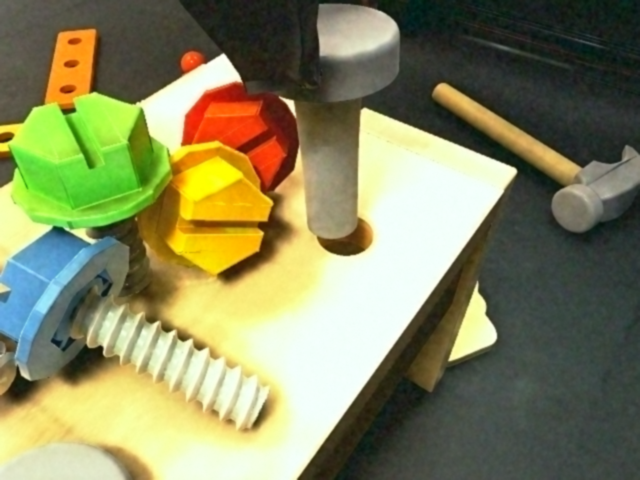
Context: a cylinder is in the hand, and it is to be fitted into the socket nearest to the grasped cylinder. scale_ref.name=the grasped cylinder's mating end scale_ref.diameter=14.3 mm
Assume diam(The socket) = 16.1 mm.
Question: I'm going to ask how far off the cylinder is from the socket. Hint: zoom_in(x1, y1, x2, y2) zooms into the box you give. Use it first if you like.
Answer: zoom_in(220, 20, 490, 290)
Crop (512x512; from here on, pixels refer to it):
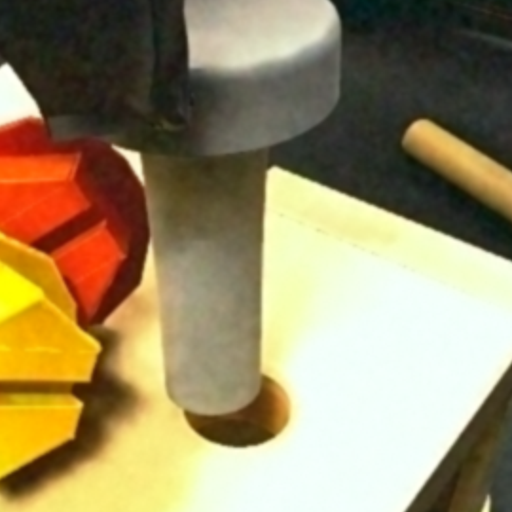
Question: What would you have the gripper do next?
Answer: Tilt the cylinder's back end 4° right and 6° towards the camera, pivoting on its bottom. Move the cylinder 4 mm right and 1 mm towards the camera. Then push it straight in.
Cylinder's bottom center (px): (212, 386)
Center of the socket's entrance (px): (237, 406)
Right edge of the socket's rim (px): (291, 409)
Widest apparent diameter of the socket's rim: 108 px
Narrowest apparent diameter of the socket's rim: 78 px
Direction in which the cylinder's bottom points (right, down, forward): [0.04, 0.76, 0.65]
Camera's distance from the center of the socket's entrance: 16.1 cm
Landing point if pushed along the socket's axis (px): (212, 401)
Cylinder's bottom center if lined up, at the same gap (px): (238, 390)
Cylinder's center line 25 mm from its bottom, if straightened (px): (218, 252)
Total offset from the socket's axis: 4 mm
